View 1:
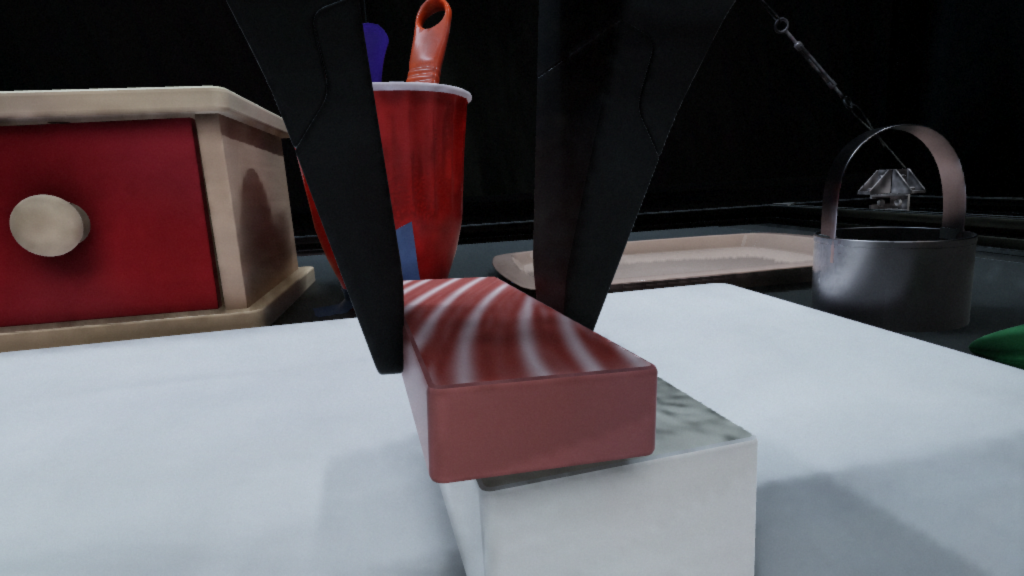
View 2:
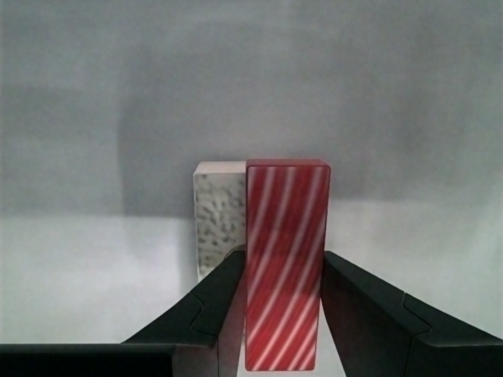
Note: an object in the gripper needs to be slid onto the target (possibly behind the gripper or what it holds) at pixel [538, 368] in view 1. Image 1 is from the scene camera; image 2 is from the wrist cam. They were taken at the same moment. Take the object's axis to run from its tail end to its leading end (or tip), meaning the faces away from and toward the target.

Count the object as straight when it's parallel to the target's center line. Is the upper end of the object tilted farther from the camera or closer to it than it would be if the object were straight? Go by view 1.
farther
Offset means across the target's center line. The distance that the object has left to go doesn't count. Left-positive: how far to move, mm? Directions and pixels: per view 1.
-10 mm
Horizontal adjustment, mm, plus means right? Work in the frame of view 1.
10 mm
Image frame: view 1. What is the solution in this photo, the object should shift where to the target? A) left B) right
B
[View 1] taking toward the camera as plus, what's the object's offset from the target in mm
+5 mm
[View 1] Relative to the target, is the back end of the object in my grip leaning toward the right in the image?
Yes
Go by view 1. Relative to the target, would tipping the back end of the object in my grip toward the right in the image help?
No
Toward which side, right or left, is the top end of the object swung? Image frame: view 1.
right
